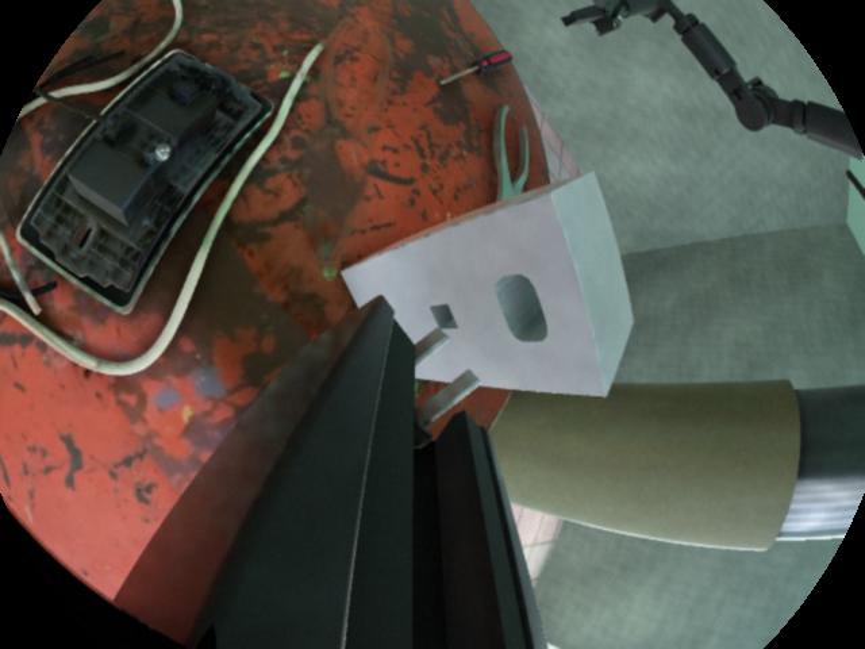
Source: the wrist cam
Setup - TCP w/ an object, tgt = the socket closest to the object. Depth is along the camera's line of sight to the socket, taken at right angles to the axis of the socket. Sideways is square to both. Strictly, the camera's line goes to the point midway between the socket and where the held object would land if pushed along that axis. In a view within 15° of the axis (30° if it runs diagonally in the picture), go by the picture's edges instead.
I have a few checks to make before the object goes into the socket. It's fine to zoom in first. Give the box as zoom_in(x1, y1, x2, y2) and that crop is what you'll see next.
zoom_in(380, 190, 670, 480)
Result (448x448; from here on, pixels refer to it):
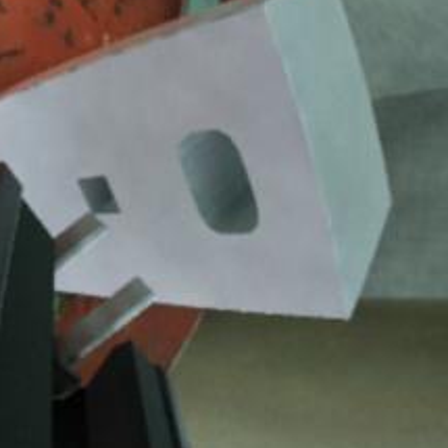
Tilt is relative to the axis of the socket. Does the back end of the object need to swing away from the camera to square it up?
No
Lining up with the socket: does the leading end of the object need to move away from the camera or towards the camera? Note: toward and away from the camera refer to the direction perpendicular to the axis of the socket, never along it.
Away
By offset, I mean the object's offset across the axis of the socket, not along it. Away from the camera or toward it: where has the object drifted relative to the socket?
Toward it
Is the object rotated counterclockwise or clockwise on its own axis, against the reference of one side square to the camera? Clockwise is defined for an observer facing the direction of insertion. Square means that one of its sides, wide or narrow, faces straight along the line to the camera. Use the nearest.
Clockwise
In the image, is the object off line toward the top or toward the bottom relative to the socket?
Toward the top
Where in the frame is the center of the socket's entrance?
(218, 184)
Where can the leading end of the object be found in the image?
(124, 254)
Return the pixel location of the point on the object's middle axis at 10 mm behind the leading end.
(68, 298)
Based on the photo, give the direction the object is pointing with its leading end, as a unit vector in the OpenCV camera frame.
[0.79, -0.61, 0.06]
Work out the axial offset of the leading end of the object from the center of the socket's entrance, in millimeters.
33 mm
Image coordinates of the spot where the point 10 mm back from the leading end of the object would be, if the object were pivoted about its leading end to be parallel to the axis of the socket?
(79, 297)
